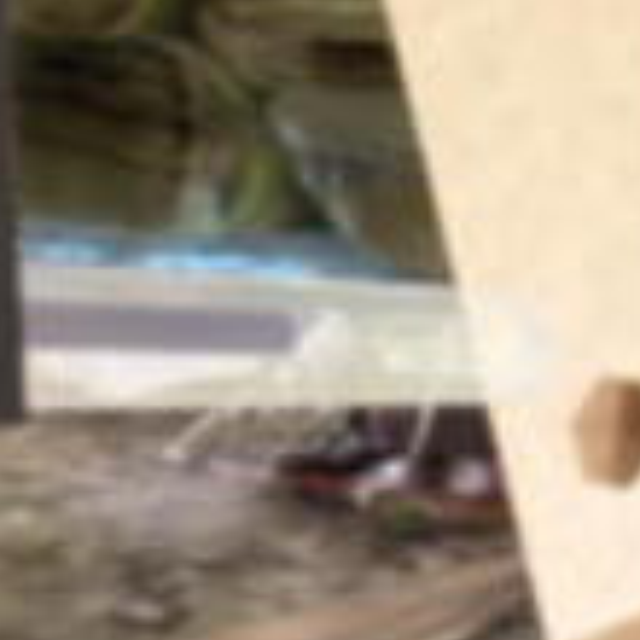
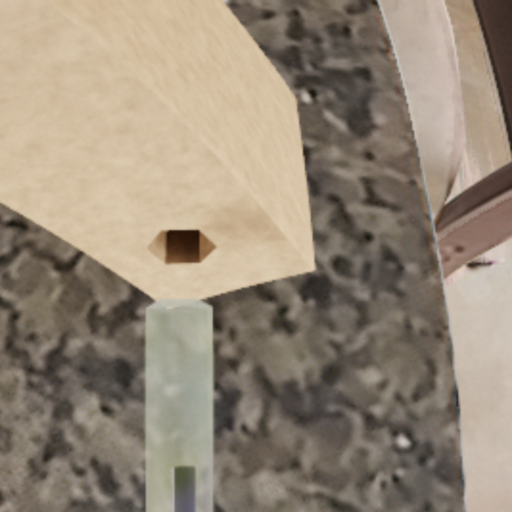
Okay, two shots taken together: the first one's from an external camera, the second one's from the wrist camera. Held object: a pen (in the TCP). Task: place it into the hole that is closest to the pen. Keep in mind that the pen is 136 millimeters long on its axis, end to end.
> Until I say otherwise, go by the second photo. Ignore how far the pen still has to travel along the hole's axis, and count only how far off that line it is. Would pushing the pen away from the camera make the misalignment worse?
No

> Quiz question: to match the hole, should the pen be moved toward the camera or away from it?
Away from it

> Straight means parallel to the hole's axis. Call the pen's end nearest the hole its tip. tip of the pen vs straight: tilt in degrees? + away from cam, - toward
-11.1°
